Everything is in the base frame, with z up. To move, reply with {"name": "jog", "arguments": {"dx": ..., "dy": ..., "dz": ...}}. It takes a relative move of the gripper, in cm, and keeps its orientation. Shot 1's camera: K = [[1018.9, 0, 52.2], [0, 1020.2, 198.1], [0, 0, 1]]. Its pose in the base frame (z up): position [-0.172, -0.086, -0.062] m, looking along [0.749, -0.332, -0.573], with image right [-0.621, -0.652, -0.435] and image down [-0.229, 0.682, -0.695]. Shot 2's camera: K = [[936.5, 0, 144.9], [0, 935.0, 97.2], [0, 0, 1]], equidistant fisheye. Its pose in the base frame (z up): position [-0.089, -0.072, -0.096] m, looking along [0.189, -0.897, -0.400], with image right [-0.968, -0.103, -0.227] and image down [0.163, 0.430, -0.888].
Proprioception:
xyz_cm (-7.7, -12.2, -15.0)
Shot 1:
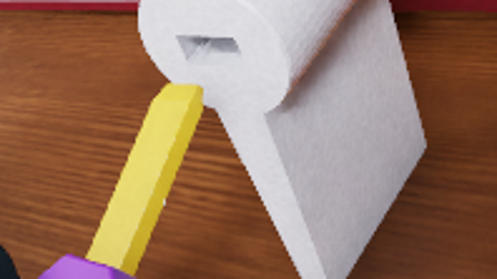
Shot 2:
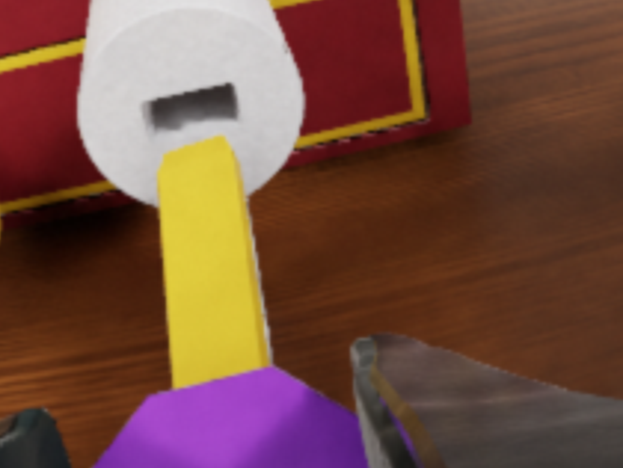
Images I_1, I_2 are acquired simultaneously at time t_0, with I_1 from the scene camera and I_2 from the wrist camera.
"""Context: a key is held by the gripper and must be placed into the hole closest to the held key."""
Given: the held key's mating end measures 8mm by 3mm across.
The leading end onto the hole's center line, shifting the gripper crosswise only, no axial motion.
{"name": "jog", "arguments": {"dx": 0.0, "dy": 0.0, "dz": 0.0}}
